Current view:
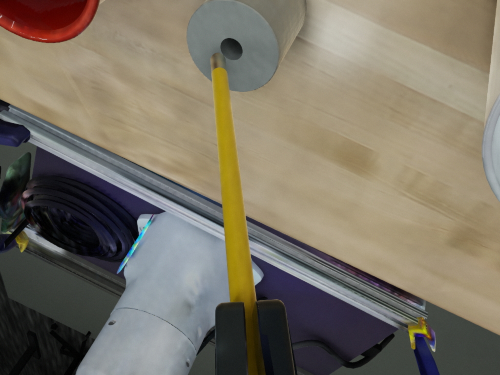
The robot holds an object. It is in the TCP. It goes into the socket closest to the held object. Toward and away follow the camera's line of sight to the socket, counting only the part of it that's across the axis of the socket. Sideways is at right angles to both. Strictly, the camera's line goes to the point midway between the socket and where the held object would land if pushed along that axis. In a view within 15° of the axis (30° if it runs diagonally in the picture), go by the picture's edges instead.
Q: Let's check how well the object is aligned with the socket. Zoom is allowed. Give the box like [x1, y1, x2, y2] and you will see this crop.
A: [160, 20, 260, 120]
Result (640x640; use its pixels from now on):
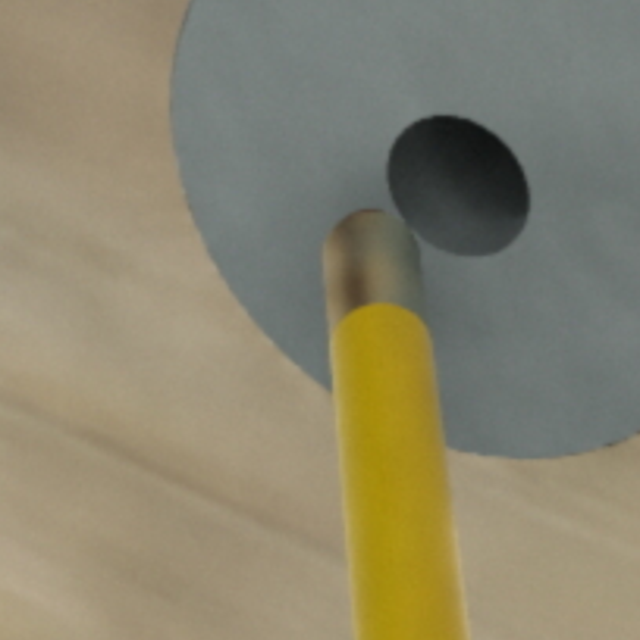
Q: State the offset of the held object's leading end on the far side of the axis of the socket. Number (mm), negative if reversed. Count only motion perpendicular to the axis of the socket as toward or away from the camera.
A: -1
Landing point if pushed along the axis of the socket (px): (434, 159)
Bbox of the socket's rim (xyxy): [387, 115, 529, 256]
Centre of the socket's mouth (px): (457, 187)
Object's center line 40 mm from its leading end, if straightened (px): (136, 539)
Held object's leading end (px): (369, 242)
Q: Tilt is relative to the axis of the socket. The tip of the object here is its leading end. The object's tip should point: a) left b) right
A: b
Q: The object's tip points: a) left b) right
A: a
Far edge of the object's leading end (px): (349, 274)
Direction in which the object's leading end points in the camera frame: [-0.10, -0.70, 0.70]
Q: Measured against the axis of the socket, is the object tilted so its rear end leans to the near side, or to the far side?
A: Near side
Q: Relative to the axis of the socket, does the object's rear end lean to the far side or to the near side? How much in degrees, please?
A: Near side, 15.5 degrees
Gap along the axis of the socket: 13 mm
